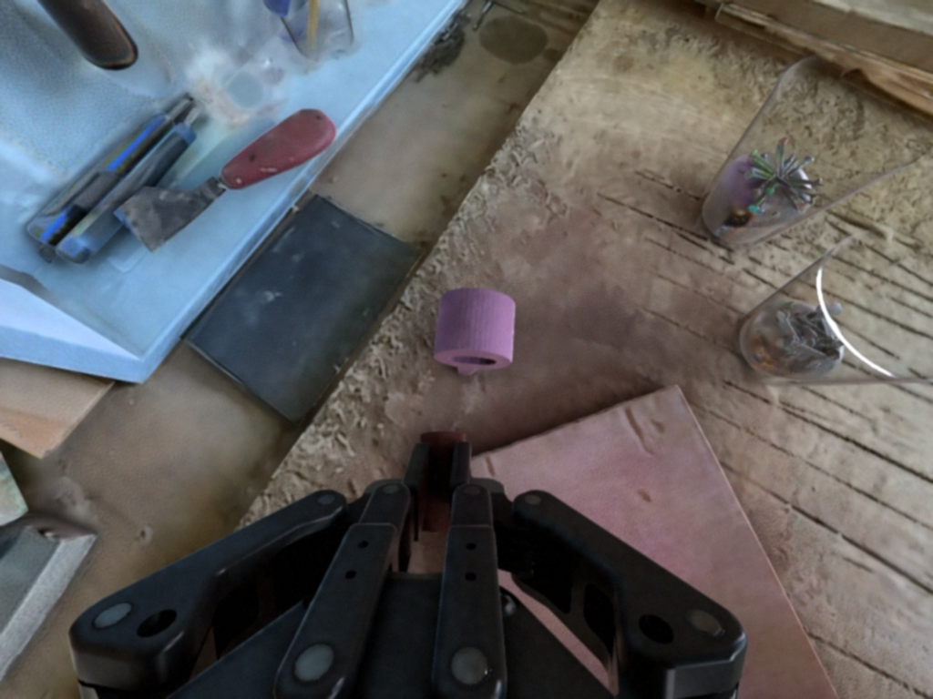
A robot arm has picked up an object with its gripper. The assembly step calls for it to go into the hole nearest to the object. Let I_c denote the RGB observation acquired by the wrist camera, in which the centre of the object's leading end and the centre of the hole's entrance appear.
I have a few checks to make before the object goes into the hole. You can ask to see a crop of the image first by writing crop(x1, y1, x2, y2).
crop(290, 240, 620, 570)
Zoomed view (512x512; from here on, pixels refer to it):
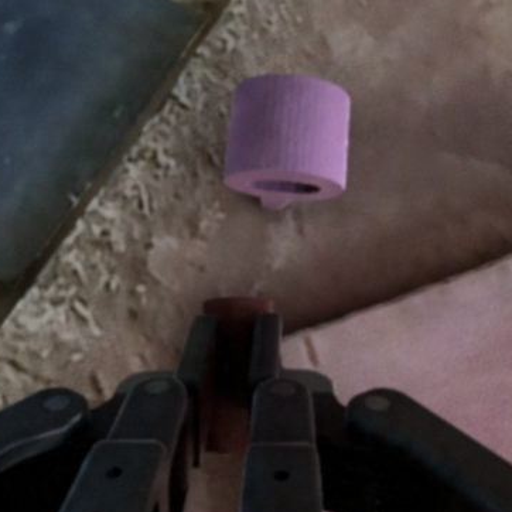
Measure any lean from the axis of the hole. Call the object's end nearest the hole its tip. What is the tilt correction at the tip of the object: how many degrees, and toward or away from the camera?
3.4° toward the camera
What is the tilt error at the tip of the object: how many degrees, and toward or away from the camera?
3.4° away from the camera
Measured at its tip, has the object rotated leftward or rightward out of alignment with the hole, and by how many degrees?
Leftward, 4.7°
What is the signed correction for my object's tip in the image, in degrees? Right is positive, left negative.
4.7°
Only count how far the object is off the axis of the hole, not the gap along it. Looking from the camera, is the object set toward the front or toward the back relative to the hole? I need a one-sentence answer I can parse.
It is set toward the front.
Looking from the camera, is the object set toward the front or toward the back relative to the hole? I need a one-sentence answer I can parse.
It is set toward the front.
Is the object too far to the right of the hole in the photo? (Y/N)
N
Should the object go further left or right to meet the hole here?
right
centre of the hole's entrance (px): (283, 186)
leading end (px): (237, 298)
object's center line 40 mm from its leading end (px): (234, 452)
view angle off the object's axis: 84.2°
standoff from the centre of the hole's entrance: 35.9 mm
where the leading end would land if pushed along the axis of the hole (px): (249, 178)
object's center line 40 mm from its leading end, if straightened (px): (222, 450)
